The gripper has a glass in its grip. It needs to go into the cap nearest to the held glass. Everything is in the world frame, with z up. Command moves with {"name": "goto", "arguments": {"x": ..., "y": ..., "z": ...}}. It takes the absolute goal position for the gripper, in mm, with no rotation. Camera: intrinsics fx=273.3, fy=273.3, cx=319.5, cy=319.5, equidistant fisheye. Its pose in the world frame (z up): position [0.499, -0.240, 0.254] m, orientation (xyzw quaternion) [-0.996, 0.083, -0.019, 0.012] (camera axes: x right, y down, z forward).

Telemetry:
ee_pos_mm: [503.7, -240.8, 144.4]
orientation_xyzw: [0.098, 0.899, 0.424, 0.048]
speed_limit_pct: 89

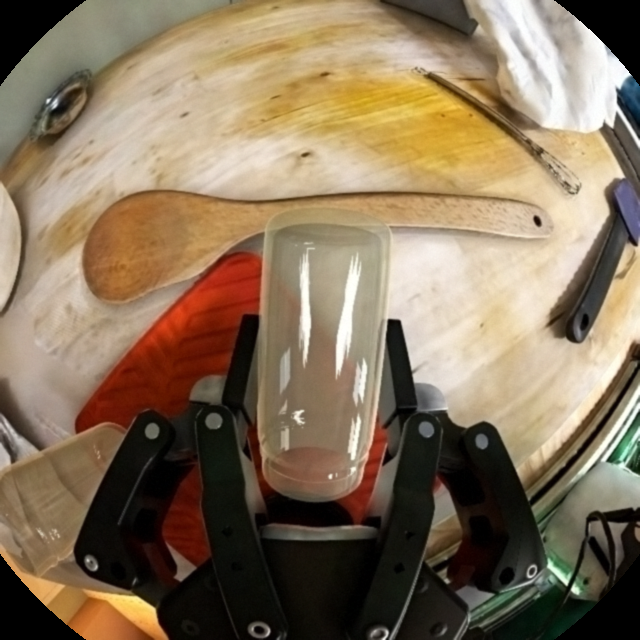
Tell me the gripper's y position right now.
-240.8
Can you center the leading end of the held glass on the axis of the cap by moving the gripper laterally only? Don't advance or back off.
{"name": "goto", "arguments": {"x": 503.7, "y": -240.8, "z": 143.9}}
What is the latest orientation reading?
[0.098, 0.899, 0.424, 0.048]
